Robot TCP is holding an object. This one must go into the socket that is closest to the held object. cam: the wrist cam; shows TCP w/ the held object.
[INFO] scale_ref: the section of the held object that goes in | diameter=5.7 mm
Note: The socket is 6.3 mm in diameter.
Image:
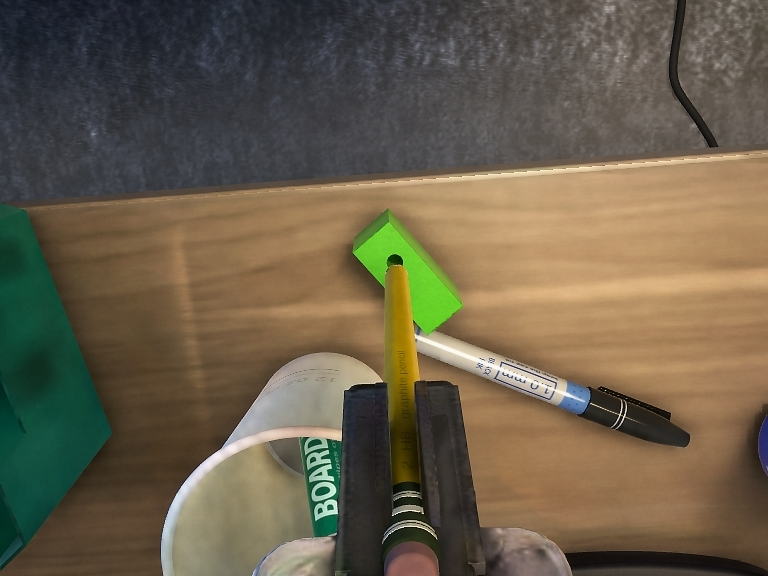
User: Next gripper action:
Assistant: Shift the object 5 mm down in the image. Then guide it straight in.
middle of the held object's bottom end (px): (395, 264)
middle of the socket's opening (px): (394, 262)
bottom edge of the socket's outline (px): (394, 270)
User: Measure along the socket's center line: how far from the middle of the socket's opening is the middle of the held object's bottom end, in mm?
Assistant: Hard to tell from nearly end-on: roughly 16 to 47 mm. A side view would settle it.
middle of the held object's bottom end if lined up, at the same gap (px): (396, 279)
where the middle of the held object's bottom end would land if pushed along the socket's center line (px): (394, 248)
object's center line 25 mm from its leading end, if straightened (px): (397, 282)
